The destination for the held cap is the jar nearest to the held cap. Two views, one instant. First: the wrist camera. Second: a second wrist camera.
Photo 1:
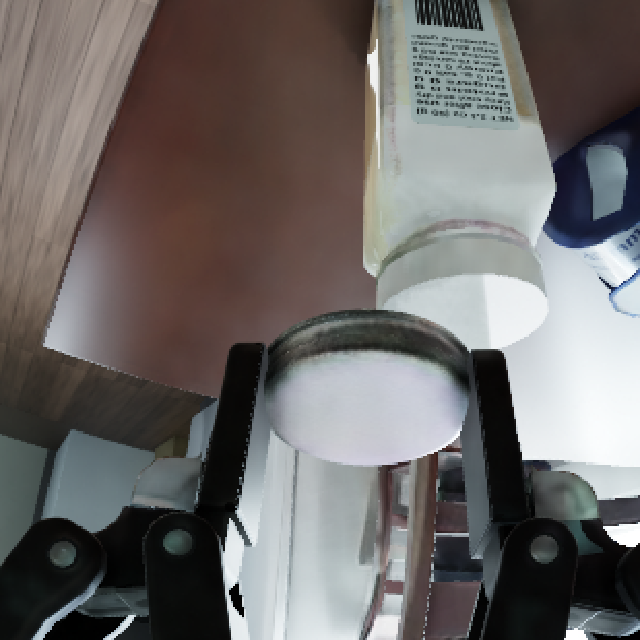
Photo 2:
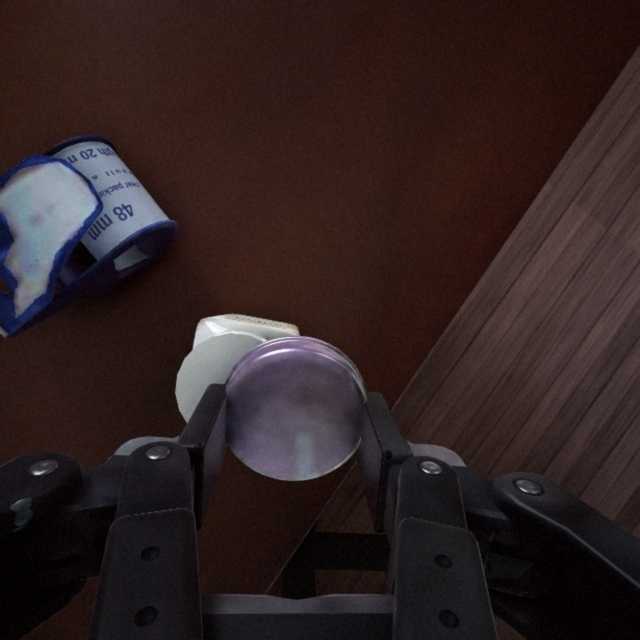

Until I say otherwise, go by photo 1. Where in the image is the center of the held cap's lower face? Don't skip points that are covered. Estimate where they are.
[367, 376]

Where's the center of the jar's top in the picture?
[462, 319]

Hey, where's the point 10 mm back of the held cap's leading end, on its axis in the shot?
[366, 415]

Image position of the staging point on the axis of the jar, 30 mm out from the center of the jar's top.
[471, 448]

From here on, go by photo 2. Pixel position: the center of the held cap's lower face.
[295, 402]

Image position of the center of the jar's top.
[233, 389]

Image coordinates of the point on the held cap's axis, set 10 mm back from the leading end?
[295, 418]

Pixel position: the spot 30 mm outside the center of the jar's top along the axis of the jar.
[217, 412]

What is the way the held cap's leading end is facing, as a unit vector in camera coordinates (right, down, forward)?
[-0.05, -0.26, 0.96]

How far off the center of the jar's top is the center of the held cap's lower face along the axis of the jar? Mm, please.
13.5 mm

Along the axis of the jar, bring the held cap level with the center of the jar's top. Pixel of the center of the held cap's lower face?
[295, 393]

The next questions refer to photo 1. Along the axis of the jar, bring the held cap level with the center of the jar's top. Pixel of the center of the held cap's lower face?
[368, 320]

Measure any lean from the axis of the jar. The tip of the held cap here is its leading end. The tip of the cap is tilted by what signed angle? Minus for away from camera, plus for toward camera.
-13°

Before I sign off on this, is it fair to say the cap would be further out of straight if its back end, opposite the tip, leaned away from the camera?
No

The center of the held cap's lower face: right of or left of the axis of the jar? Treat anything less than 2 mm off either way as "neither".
left

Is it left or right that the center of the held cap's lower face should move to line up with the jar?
right

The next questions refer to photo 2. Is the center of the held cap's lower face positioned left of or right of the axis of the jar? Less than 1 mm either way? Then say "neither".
right
